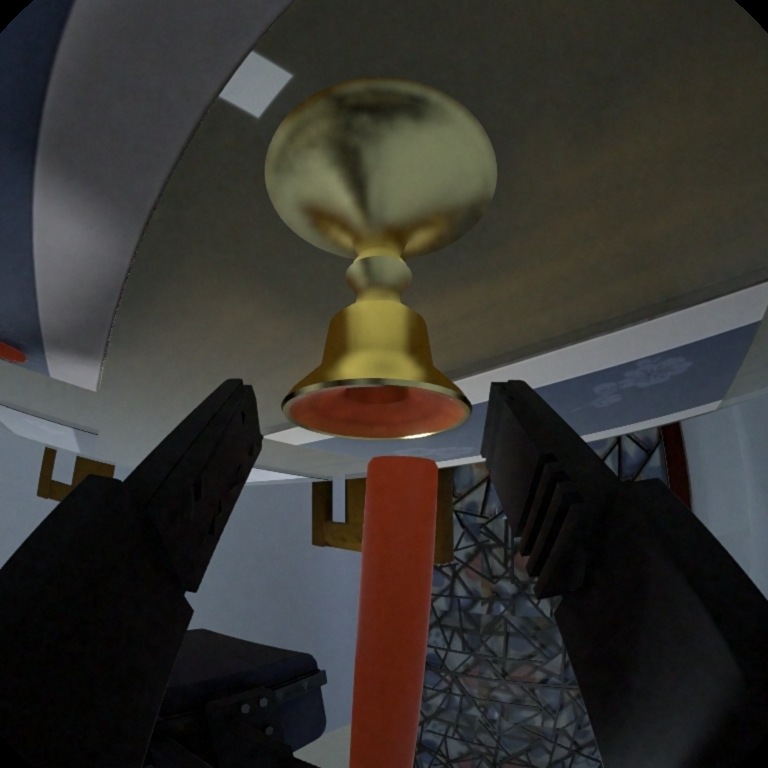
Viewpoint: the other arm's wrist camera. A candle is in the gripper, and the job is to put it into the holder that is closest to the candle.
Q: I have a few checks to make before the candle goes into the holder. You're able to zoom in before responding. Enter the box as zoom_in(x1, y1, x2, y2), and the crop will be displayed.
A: zoom_in(210, 250, 610, 650)
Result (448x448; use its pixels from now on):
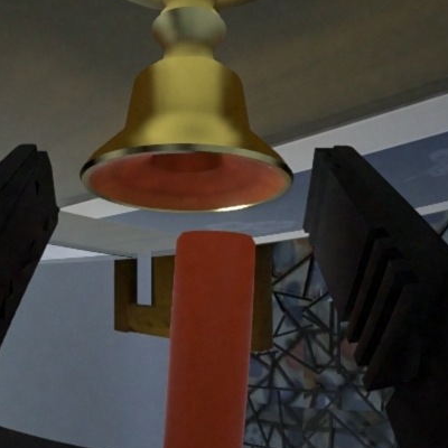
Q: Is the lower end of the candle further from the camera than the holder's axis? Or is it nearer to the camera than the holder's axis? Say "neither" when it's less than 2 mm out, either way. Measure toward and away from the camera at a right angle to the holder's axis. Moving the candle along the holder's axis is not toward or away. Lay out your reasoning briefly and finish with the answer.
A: Leading end at (216, 236), holder at (186, 189)
Gap along the axis ≈ 8.7 mm
Pushed straight in, it lands at (215, 179)
Its miss has a component of 9.6 px nearer to the camera
Scale that way ≈ 1.85 px/mm
Offset = 9.6 / 1.85 = 5.2 mm
So: nearer
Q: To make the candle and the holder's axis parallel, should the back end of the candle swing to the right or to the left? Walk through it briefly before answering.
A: Leading end at (216, 236)
20 mm back along its center line: (208, 371)
If it were straight, that would be at (216, 372)
The difference has a component of 8.1 px to the left
At about 7.1 px/mm, that's 8.1 / 7.1 = 1.1 mm
Its back end leans asin(1.1 / 20) = 3° that way, so its leading end points to the right
So: right
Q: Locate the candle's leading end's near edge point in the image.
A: (218, 230)
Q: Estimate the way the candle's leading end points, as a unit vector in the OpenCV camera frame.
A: [0.06, -0.94, 0.34]
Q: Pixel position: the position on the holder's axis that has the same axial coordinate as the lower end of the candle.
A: (185, 241)
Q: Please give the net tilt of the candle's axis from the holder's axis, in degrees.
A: 4 deg
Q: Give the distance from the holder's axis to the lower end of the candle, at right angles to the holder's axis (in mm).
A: 7.0 mm
